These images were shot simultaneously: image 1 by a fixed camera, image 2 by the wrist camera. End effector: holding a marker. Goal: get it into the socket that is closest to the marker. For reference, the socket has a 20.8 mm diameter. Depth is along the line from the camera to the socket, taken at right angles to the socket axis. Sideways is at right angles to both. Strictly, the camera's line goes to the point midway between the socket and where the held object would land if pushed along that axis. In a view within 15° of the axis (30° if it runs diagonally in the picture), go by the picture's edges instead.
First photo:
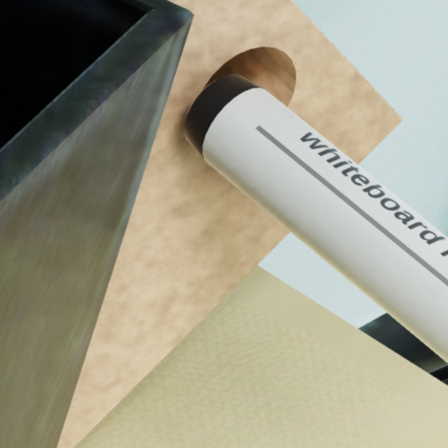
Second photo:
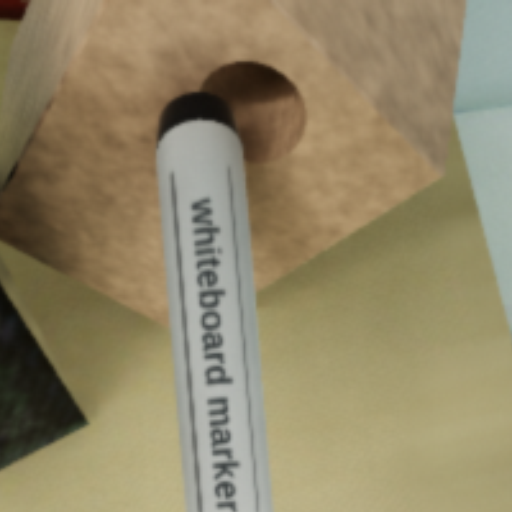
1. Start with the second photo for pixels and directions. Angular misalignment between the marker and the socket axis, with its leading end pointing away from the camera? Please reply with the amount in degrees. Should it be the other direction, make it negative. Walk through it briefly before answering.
If it were straight, the marker would be seen about 48° from end-on
It's seen about 50° from end-on
Its tail end leans 50 - 48 = 2° farther from the camera, so its leading end points closer to the camera
So: -2
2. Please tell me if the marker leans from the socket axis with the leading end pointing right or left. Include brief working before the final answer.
Leading end at [196, 121]
50 mm back along its center line: [219, 389]
If it were straight, that would be at [156, 381]
The difference has a component of 62.9 px right
At about 5.5 px/mm, that's 62.9 / 5.5 = 11.4 mm
Its tail end leans asin(11.4 / 50) = 13° that way, so its leading end points left
So: Left
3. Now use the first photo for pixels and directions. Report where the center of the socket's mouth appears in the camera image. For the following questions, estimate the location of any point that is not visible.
[246, 97]
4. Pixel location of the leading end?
[211, 105]
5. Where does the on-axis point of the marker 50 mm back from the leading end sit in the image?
[412, 271]
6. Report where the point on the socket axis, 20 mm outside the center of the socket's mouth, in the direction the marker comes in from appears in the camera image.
[307, 159]
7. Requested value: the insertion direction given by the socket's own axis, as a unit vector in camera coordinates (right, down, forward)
[-0.57, -0.57, 0.59]
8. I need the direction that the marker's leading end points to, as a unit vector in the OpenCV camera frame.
[-0.71, -0.58, 0.41]
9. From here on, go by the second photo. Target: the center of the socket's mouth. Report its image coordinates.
[251, 116]
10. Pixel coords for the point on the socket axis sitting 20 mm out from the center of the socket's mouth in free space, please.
[236, 218]
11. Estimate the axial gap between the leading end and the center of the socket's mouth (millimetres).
3.0 mm
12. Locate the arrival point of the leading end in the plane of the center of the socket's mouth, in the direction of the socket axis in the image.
[198, 106]
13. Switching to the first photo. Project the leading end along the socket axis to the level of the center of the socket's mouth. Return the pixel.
[202, 96]
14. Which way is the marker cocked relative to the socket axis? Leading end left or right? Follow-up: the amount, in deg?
Left, 5°
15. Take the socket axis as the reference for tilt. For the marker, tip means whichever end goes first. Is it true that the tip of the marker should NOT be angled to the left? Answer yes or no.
yes
